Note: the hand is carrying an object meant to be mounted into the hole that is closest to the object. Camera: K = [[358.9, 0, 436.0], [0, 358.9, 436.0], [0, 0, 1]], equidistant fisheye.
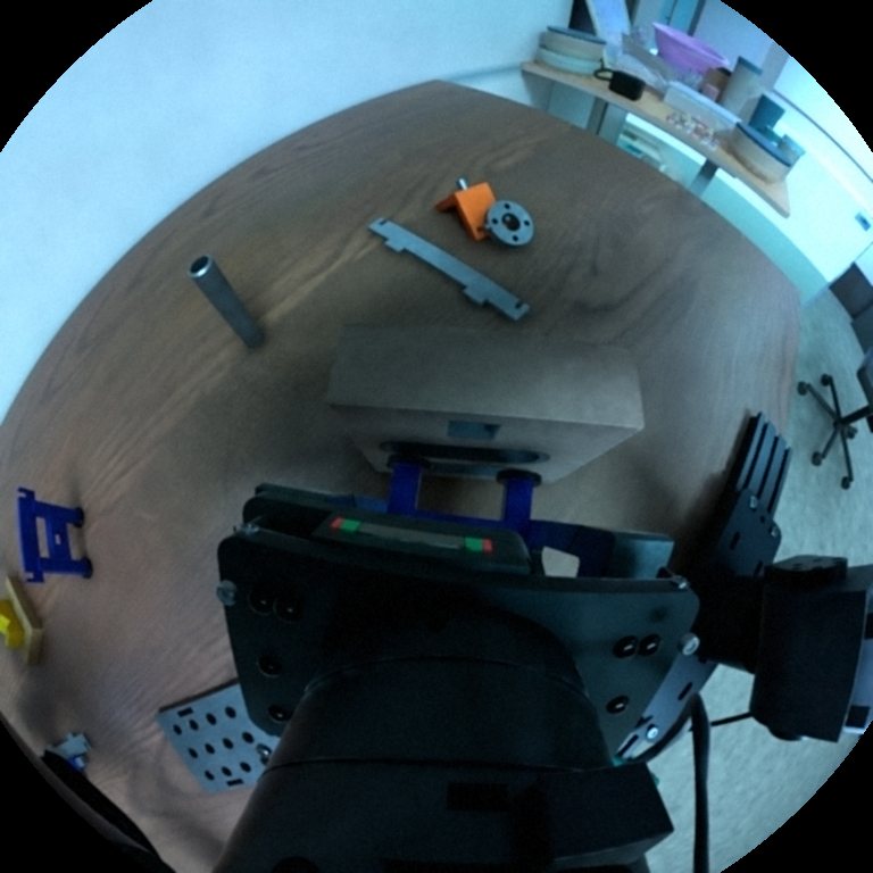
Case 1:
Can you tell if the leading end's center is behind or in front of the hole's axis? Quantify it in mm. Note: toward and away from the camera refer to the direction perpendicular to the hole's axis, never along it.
Unclear from this view: probably between 14 mm in front and 4 mm in front. I'd look again from closer, or from another side.
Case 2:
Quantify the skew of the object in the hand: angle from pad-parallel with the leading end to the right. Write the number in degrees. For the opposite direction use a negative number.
0
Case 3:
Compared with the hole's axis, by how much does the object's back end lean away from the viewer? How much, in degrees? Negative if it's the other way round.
0
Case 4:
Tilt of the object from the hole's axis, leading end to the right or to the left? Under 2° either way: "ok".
right
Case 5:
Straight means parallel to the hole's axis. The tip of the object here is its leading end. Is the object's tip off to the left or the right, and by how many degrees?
The right, 4°
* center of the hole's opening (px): (465, 453)
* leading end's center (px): (464, 468)
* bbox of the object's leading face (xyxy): [387, 454, 541, 479]
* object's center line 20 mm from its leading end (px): (459, 510)
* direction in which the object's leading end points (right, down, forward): [0.14, -0.95, 0.29]
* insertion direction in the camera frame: [0.08, -0.95, 0.29]
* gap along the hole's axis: 10 mm
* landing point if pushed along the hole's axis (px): (465, 447)
